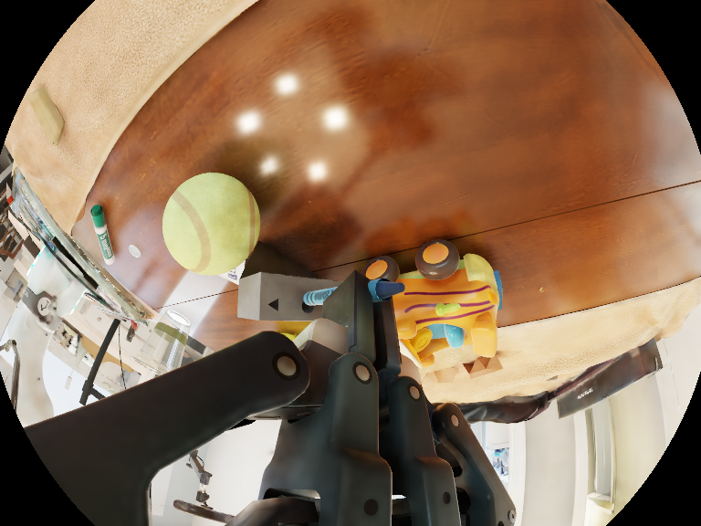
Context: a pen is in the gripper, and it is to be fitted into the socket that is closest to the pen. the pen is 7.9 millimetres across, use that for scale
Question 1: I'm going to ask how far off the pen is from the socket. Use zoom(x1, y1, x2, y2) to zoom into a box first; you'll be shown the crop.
zoom(270, 240, 370, 340)
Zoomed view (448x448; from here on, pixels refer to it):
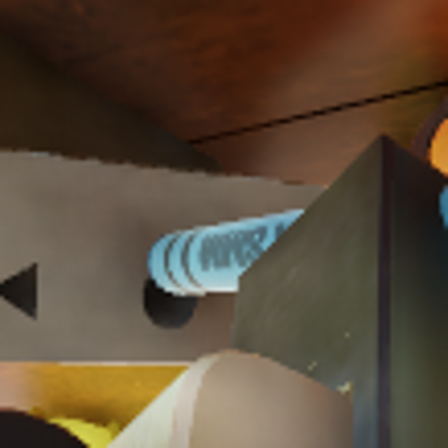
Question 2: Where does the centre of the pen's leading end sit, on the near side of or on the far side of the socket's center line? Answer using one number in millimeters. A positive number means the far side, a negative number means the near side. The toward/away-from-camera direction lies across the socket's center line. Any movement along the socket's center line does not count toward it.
-1.4
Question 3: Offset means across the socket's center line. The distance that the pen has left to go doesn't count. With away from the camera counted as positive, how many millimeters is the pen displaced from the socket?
-1.4 mm
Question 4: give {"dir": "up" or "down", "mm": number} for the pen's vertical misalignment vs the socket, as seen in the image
{"dir": "up", "mm": 4.5}
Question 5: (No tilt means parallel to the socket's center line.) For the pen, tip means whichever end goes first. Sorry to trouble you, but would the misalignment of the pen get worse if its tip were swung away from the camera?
Yes
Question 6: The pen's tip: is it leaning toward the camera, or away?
away
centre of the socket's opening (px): [170, 297]
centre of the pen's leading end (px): [173, 263]
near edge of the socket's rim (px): [142, 299]
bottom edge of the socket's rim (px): [171, 329]
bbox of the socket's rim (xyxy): [142, 265, 197, 329]
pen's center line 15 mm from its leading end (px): [216, 258]
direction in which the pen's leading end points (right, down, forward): [-0.50, 0.17, 0.85]
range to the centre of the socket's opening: 15.4 cm
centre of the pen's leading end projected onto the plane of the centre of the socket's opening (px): [159, 264]
